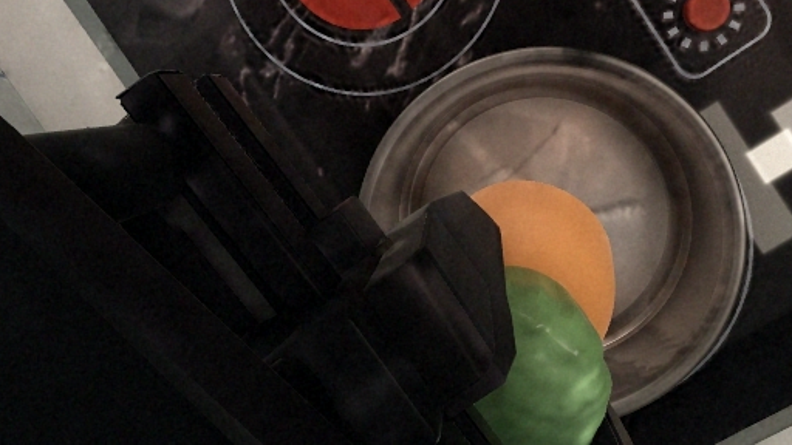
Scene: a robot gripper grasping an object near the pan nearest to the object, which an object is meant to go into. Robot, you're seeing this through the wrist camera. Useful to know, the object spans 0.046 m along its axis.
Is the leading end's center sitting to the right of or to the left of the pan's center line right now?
Left
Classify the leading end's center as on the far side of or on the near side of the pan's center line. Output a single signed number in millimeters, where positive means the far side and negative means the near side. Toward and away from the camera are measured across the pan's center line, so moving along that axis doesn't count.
-1.0
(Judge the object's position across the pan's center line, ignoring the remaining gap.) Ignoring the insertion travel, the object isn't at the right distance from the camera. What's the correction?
Move it farther from the camera.
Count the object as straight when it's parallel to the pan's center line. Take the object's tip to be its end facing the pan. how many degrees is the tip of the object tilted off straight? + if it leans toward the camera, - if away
+10°
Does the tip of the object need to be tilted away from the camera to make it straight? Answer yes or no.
yes
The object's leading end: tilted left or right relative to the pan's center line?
Right
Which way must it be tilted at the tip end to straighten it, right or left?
left
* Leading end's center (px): [525, 258]
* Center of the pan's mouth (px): [545, 246]
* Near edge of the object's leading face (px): [519, 178]
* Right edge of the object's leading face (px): [612, 260]
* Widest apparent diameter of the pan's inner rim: 363 px
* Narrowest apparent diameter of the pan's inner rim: 349 px
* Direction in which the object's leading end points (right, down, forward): [0.20, -0.29, 0.94]
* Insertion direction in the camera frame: [0.11, -0.11, 0.99]
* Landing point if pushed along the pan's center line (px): [525, 243]
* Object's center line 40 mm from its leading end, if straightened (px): [522, 341]
